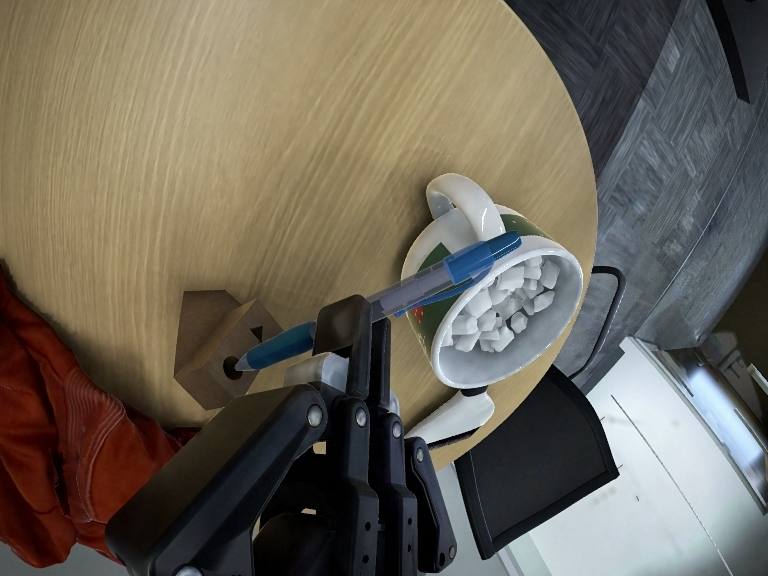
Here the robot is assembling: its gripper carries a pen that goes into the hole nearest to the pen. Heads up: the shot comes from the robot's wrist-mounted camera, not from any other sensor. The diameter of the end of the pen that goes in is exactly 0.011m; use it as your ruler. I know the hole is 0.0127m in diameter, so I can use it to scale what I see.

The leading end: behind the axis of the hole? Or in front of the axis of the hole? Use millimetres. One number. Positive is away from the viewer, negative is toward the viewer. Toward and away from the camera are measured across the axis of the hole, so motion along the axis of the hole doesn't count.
-4
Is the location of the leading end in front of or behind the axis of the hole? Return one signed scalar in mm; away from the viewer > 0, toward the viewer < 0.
-4
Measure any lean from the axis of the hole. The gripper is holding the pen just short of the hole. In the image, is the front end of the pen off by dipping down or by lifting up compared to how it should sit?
down
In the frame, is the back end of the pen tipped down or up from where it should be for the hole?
up
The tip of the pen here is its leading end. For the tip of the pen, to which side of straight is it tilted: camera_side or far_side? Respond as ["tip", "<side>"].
["tip", "camera_side"]
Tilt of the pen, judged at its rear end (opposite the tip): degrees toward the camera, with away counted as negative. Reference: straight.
-4°
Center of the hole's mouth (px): (233, 368)
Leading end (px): (235, 368)
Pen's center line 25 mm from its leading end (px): (269, 353)
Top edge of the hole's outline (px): (229, 356)
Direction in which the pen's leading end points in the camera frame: [-0.85, 0.40, 0.34]
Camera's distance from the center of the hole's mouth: 18.6 cm
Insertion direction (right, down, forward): [-0.84, 0.33, 0.42]
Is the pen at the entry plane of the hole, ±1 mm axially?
No
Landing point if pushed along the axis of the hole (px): (227, 371)
